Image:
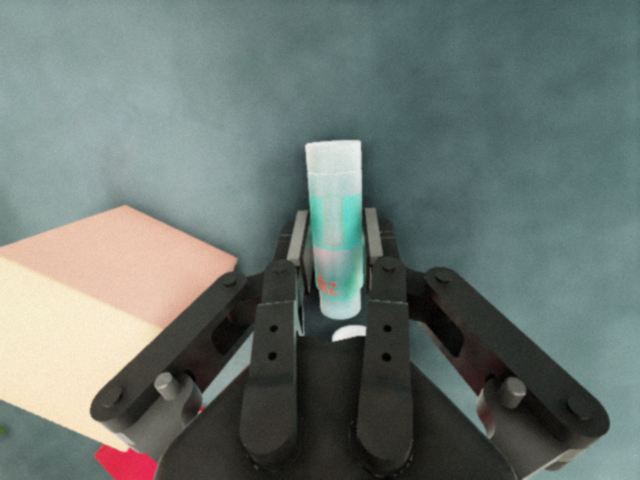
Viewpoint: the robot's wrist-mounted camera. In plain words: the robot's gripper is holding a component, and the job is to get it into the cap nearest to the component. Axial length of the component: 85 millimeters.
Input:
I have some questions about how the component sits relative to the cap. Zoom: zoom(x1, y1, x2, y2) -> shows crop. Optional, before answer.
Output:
zoom(220, 160, 470, 410)
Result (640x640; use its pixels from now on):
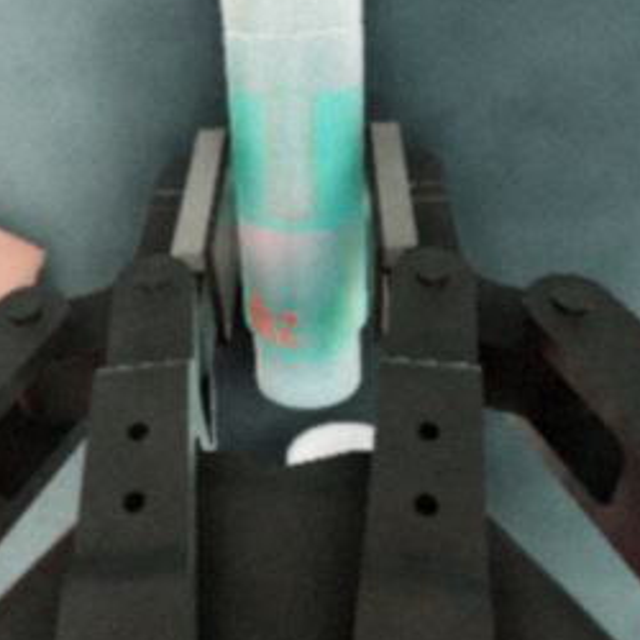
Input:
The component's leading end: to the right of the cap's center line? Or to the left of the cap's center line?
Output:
Left
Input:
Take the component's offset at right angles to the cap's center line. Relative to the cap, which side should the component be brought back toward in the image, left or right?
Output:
Right
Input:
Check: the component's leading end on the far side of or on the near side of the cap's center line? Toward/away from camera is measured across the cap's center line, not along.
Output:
Far side
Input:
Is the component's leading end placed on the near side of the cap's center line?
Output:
No
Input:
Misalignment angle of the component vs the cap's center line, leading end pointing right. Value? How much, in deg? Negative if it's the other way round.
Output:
-0.7
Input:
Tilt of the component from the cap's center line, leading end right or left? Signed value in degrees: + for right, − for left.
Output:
-0.7
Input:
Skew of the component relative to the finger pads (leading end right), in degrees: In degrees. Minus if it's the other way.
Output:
-0.2
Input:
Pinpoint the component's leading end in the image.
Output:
[308, 379]
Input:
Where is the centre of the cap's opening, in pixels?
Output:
[344, 455]
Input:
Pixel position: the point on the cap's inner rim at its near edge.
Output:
[347, 489]
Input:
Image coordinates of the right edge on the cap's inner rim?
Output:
[396, 453]
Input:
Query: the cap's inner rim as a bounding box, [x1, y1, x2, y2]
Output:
[293, 426, 394, 488]
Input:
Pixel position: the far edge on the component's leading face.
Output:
[308, 352]
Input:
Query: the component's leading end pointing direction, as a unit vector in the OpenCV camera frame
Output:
[0.06, 0.94, 0.35]
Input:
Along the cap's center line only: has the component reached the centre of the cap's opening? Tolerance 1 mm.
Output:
No
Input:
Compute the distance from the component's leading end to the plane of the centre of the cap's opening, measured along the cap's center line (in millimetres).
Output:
17.5 mm
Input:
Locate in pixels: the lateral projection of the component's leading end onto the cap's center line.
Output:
[341, 383]
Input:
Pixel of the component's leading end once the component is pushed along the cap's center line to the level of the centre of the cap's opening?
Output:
[313, 450]
